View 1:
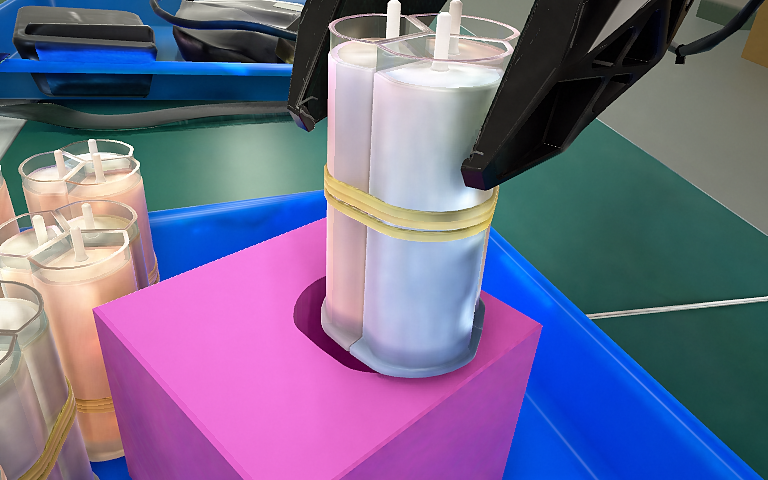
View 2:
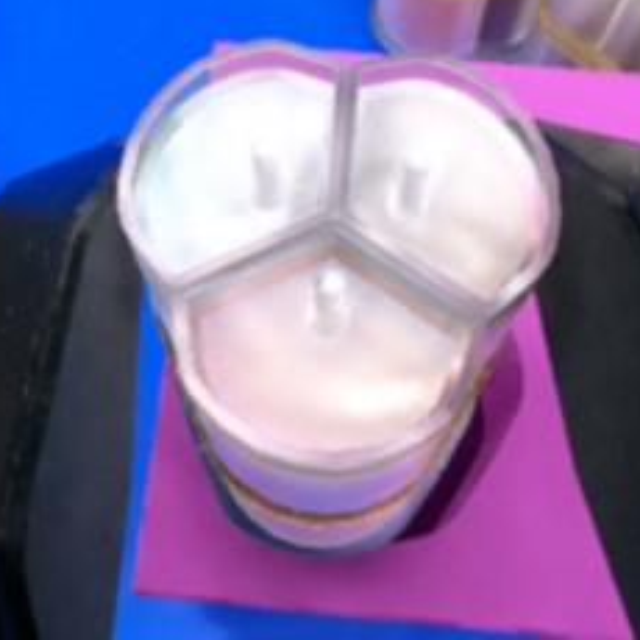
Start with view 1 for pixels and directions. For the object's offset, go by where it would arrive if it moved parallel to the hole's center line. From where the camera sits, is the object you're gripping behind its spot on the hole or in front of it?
In front
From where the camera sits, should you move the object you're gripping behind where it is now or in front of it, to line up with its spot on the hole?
Behind
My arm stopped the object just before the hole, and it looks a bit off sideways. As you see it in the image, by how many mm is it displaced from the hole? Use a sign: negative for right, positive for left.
-6 mm
